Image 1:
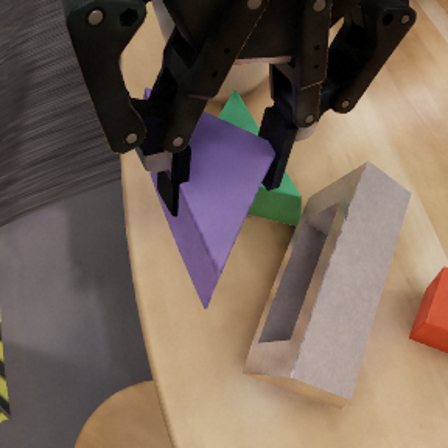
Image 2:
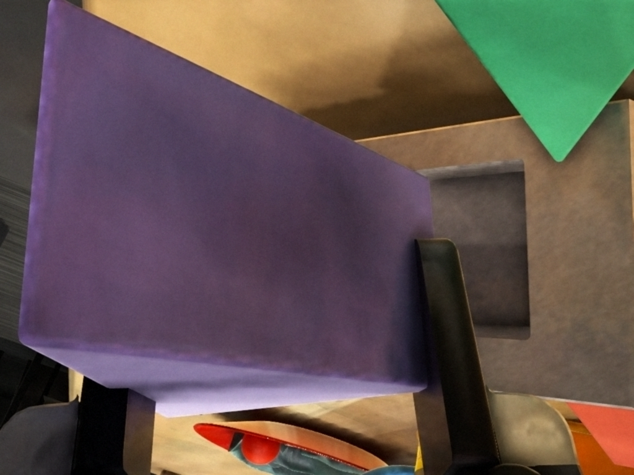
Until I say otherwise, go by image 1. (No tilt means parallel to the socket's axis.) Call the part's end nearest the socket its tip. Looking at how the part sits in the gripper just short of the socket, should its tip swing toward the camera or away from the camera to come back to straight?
Its tip should swing 11° away from the camera.
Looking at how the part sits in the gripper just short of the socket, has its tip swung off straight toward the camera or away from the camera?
Its tip has swung 11° toward the camera.
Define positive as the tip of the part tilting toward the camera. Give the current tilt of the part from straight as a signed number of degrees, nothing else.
11
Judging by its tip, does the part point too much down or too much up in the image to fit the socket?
up
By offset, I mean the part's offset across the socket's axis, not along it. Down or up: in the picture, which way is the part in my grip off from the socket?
up
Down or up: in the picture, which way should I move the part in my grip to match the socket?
down
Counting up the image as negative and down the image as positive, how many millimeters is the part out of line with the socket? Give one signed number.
-7.0 mm
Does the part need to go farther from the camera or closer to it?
Farther from the camera, by 9.6 mm.
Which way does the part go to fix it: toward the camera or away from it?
Away from the camera, 9.6 mm.
